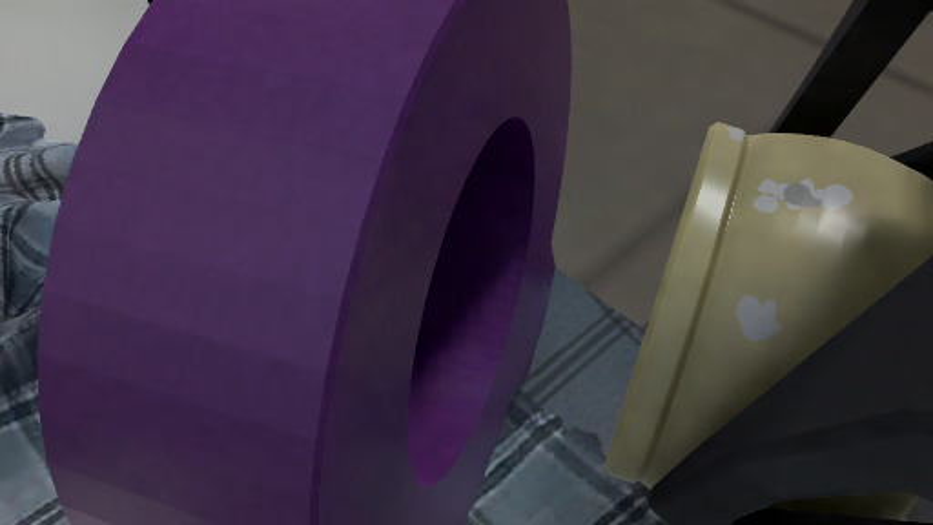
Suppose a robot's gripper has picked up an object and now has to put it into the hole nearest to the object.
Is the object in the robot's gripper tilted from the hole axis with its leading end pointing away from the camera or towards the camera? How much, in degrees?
2 deg towards

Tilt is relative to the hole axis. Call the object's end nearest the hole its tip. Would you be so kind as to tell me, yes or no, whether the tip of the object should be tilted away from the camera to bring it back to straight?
Yes

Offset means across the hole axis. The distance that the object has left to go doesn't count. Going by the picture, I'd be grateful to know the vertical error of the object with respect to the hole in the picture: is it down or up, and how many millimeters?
Up, 9.5 mm

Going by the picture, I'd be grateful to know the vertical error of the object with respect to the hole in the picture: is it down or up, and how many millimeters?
Up, 9.5 mm

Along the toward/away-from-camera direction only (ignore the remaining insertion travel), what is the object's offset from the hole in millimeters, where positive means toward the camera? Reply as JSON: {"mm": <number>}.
{"mm": 2.9}
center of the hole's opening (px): [480, 302]
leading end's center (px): [655, 297]
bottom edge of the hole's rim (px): [436, 483]
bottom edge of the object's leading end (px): [602, 469]
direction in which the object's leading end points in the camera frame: [-0.93, -0.29, 0.22]
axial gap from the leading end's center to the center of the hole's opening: 34.8 mm
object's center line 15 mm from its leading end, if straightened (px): [733, 316]
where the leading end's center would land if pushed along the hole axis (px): [488, 257]
